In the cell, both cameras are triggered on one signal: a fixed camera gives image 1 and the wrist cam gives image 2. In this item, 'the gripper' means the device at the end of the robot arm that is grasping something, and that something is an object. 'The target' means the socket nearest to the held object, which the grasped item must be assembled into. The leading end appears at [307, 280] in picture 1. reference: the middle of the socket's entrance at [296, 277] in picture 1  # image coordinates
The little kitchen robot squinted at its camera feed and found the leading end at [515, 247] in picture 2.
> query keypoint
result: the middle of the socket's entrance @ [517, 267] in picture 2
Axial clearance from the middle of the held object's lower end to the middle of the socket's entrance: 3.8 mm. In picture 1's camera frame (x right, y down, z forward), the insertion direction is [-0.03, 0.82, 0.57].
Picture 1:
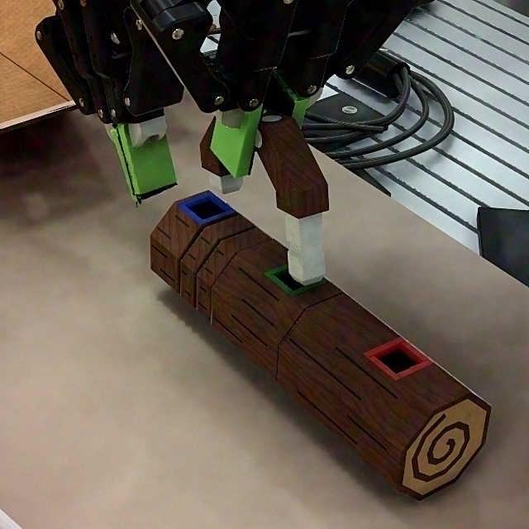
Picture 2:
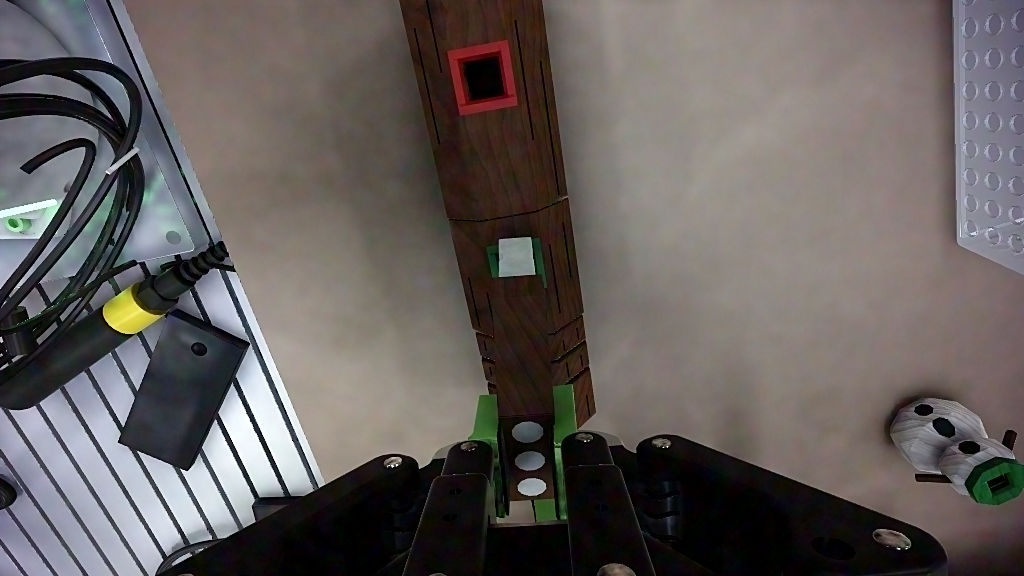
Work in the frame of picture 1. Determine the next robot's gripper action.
Tilt the object's tail end 6.8 deg right and 11.0 deg closer to the camera, pivoting on its leading end. Twist it 5.8 deg counterclockwise, as seen from its tail end. Move the object 5 mm left and 8 mm farther from the camera. Then guide it straight in.
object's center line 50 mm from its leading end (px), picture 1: [300, 174]
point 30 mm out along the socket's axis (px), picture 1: [299, 221]
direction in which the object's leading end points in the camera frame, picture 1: [0.07, 0.92, 0.40]
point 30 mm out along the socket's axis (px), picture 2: [519, 295]
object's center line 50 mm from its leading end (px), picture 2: [520, 329]
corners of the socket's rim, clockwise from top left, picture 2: [496, 253], [531, 247], [537, 281], [502, 287]
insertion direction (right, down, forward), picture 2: [-0.02, -0.35, 0.94]
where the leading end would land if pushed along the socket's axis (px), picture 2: [515, 245]
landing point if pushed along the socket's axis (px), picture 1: [307, 287]
